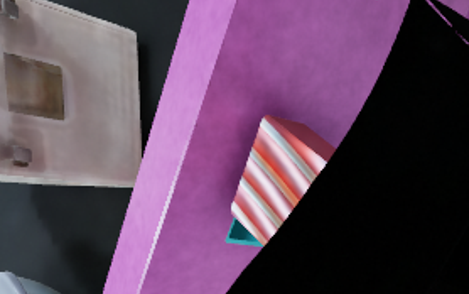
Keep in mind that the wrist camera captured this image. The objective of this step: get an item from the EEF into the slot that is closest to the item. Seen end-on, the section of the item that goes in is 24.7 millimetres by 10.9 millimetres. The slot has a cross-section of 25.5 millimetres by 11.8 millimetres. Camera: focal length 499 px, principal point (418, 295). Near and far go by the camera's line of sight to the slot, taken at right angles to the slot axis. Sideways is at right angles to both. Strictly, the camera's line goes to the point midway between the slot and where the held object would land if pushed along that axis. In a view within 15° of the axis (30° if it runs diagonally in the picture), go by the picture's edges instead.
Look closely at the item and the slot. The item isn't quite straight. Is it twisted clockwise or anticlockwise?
anticlockwise
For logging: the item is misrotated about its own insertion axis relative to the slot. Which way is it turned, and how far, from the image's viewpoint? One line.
counterclockwise 2.0 degrees
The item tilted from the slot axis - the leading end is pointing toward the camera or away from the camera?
toward
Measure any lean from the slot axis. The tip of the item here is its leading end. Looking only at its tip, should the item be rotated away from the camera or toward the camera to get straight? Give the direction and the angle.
Away from the camera, 8.2°
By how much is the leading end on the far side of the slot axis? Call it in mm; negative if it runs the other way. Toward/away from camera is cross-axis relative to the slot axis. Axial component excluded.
-9.1
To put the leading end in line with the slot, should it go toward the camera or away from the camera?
away
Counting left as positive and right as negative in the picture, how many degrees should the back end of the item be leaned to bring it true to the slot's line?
4.9°
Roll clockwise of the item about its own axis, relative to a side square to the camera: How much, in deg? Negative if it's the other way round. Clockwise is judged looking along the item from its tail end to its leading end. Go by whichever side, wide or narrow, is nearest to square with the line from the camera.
-26.9
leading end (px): (264, 166)
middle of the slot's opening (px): (267, 197)
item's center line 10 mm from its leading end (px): (290, 189)
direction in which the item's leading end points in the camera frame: [-0.69, -0.60, 0.40]
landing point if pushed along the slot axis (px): (260, 161)
